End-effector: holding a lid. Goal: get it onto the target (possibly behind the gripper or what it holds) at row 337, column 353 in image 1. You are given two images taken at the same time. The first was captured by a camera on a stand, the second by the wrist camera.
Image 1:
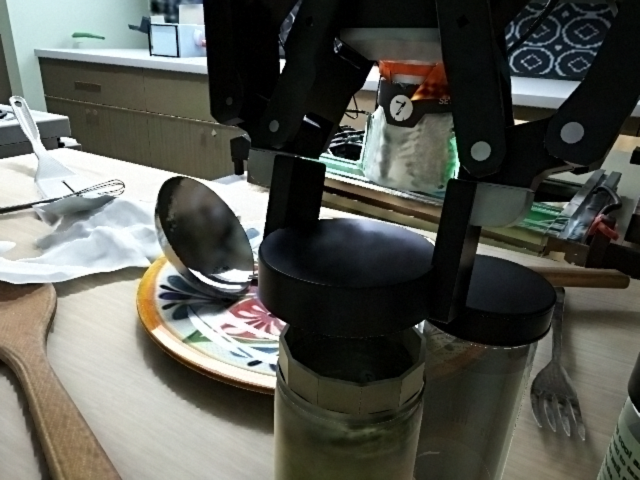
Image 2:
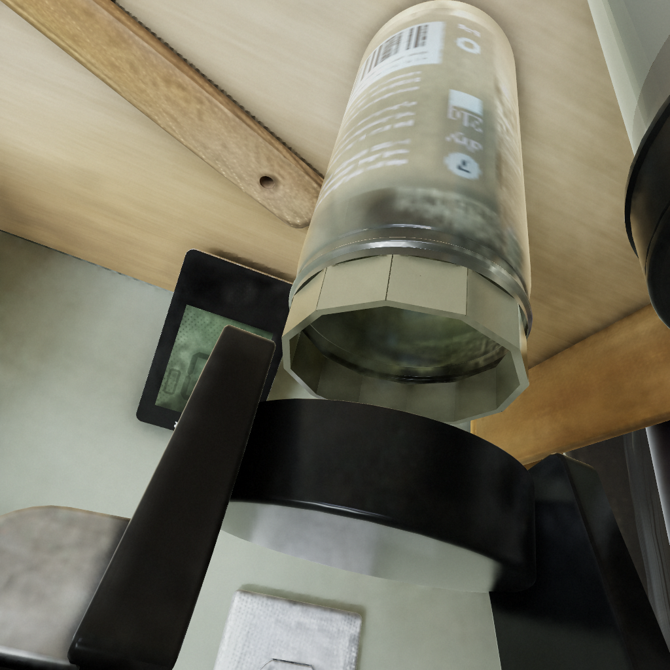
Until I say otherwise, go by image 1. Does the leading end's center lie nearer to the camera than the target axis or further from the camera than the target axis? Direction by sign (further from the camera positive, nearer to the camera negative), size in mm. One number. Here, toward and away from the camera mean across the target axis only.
-2

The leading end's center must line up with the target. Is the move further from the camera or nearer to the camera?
Further

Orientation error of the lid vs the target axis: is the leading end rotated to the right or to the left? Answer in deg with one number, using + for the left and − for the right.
-1

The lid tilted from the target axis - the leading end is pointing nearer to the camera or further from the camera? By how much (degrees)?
1° nearer
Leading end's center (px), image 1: (346, 289)
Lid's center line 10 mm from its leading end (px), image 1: (348, 257)
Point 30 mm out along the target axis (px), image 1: (360, 247)
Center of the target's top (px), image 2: (397, 376)
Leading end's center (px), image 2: (368, 468)
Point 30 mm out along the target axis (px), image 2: (376, 552)
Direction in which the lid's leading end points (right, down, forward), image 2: [0.21, -0.81, 0.55]
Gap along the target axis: 17 mm
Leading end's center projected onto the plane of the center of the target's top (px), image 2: (381, 378)
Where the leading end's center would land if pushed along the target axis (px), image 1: (343, 339)

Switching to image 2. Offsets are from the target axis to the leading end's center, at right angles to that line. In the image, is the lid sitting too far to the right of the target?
No

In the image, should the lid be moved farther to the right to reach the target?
Yes

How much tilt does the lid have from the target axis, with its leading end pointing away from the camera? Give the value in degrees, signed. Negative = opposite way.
1
